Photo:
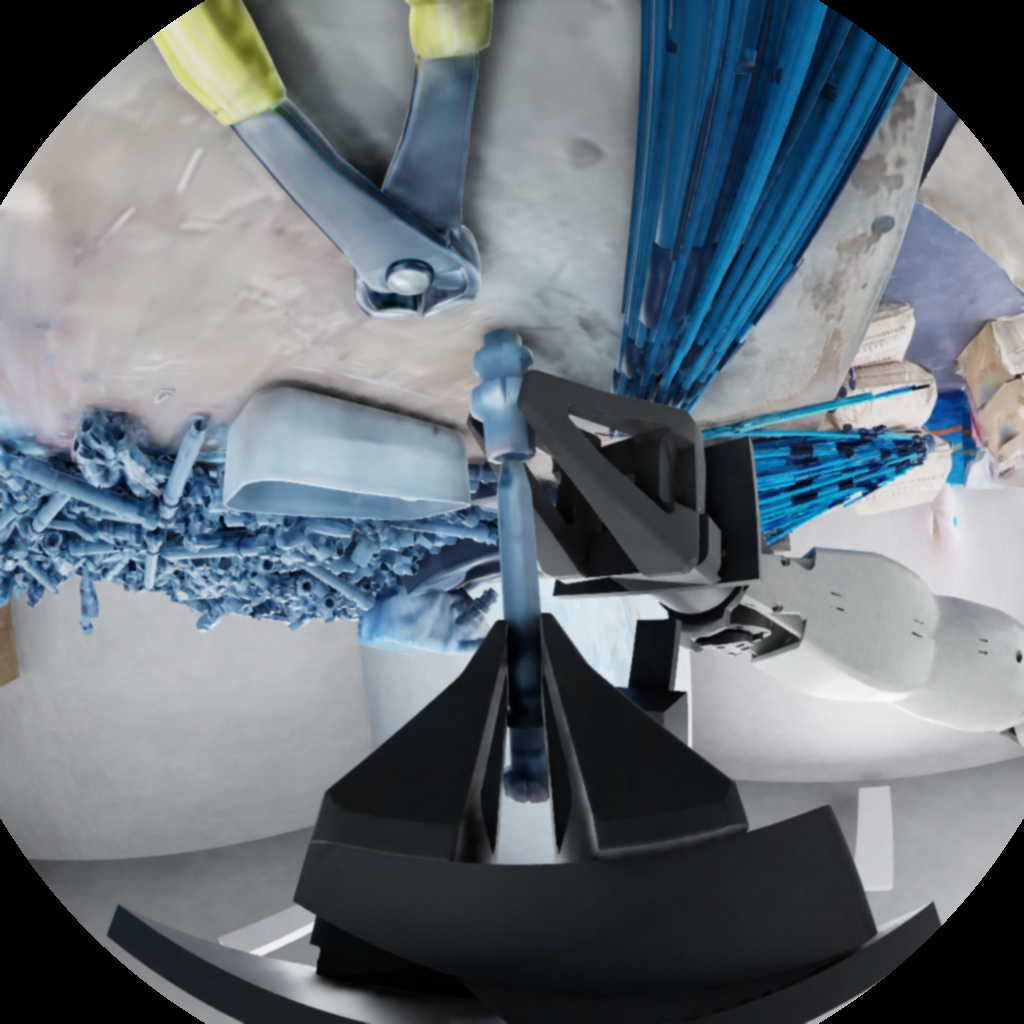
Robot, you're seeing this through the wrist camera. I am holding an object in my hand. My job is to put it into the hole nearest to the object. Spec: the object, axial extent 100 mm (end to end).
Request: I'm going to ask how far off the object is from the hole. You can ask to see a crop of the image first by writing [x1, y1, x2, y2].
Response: [390, 420, 580, 610]
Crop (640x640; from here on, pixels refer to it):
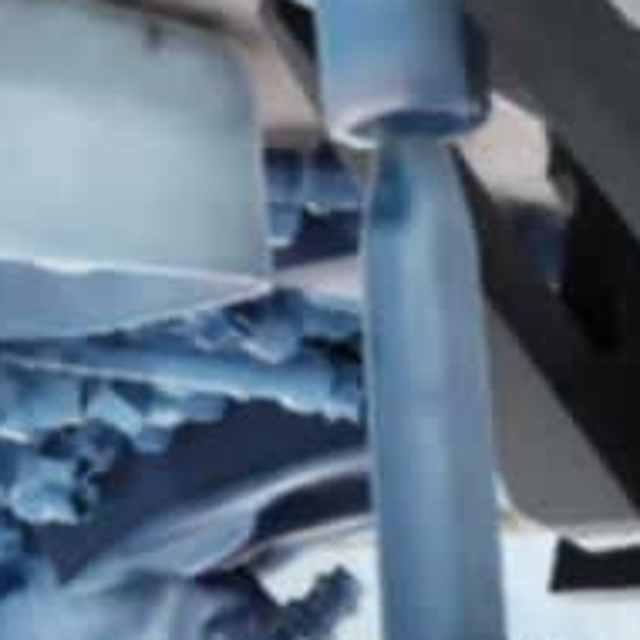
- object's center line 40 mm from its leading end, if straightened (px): (454, 599)

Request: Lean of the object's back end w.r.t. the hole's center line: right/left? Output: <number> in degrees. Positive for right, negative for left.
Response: -1
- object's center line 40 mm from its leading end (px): (442, 601)

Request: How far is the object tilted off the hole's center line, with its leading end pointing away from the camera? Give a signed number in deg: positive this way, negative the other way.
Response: 4

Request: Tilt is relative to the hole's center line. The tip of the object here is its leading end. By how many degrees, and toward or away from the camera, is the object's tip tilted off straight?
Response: 4 degrees, away from the camera.
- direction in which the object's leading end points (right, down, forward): [-0.07, -0.97, 0.21]
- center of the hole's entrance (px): (409, 126)
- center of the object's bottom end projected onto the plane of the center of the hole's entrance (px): (408, 125)
